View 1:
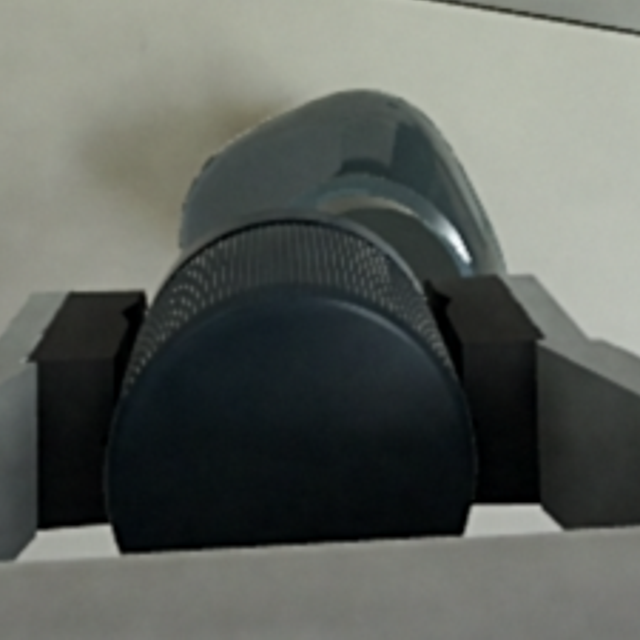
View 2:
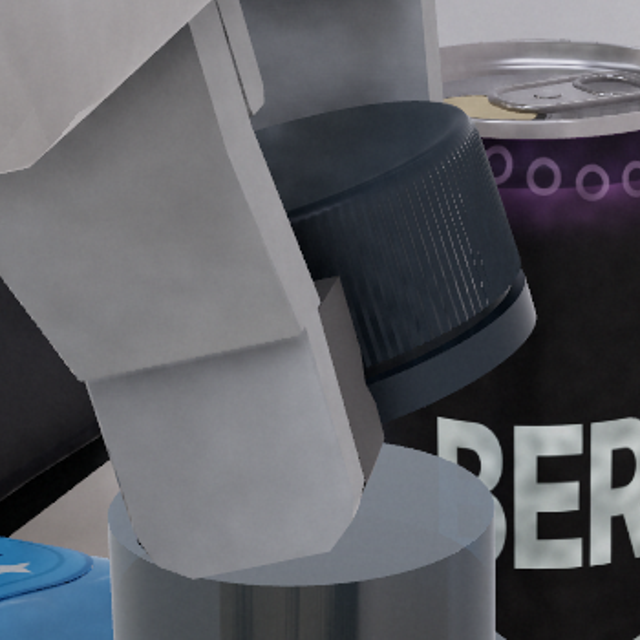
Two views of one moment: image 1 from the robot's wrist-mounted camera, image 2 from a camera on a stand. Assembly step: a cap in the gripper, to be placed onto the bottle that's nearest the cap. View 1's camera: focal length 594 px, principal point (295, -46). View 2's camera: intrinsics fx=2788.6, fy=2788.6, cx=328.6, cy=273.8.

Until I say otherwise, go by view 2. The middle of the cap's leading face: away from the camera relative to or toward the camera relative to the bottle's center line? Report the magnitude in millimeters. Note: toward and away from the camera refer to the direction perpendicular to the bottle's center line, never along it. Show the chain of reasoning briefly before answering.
View 2: leading end at (321, 373), bottle at (301, 506)
View 1: leading end at (287, 356), bottle at (377, 329)
Let g be the gap along the axis, d the offset away from view 2's camera, and s the offset to the right in view 2
s ≈ 2.1 mm
In view 2 it looks 11.7 mm out along the axis: 0.93 g + 0.38 d = 11.7
In view 1 it looks -12.1 mm across the axis (right is positive): -0.97 d + 0.24 s = -12.1
Solving: g = 7.3 mm, d = 13.0 mm
Final answer: 13.0 mm away
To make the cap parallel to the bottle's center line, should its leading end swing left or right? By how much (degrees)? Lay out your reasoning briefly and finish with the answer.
Leading end at (321, 373)
10 mm back along its center line: (289, 268)
If it were straight, that would be at (319, 264)
The difference has a component of 30.2 px left
At about 11.5 px/mm, that's 30.2 / 11.5 = 2.6 mm
Its back end leans asin(2.6 / 10) = 15° that way, so its leading end points right
Final answer: 15° left
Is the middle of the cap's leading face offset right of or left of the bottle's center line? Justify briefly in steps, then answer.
Leading end at (321, 373), bottle at (301, 506)
Gap along the axis ≈ 7.3 mm
Pushed straight on, it lands at (323, 450)
Its miss has a component of 24.4 px right
Scale that way ≈ 11.56 px/mm
Offset = 24.4 / 11.56 = 2.1 mm
Final answer: Right
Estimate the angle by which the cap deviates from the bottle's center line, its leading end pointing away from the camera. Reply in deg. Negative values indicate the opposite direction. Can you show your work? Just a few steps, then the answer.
If it were straight, the cap would be seen about 71° from end-on
It's seen about 74° from end-on
Its back end leans 74 - 71 = 3° away from the camera, so its leading end points toward the camera
Final answer: -3
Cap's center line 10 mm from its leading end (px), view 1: (290, 414)
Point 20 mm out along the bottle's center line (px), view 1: (406, 388)
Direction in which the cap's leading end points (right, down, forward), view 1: [-0.04, 0.01, 1.00]
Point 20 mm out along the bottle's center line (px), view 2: (294, 280)
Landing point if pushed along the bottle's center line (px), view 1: (287, 337)
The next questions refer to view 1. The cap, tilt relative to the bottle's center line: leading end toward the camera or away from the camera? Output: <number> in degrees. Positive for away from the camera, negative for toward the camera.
-15
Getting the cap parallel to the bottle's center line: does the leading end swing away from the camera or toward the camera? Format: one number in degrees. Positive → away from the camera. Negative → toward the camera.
15
